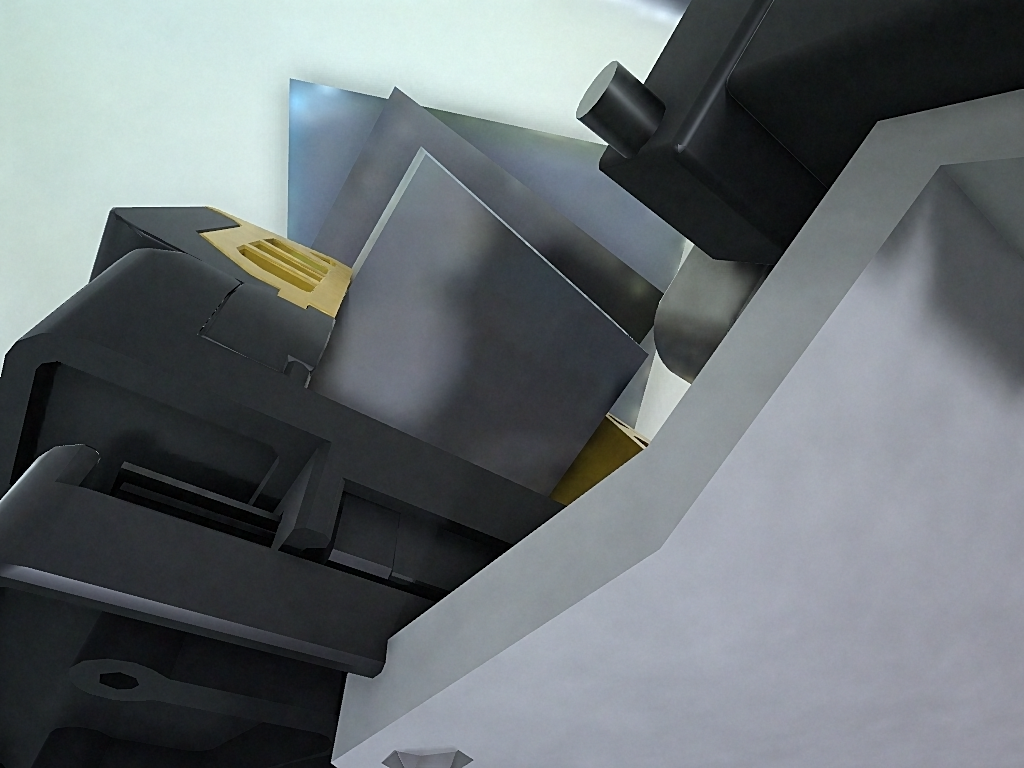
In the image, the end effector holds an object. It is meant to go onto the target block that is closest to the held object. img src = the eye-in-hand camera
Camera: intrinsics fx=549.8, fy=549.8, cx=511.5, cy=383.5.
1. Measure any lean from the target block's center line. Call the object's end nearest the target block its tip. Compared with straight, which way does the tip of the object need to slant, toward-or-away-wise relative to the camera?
Away from the camera

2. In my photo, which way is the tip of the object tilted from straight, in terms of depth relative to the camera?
Toward the camera

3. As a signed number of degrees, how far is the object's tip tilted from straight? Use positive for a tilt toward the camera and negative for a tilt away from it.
+5.7°

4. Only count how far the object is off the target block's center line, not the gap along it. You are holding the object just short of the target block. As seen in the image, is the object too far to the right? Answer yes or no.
No

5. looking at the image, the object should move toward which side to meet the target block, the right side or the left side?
the right side

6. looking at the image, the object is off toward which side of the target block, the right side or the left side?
the left side

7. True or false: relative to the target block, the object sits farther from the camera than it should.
True

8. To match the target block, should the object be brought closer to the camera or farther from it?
Closer

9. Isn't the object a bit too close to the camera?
No

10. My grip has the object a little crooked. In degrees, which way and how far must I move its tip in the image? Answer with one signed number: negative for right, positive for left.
-3.3°

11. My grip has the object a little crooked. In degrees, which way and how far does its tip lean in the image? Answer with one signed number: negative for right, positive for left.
3.3°

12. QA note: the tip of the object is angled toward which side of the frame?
Left
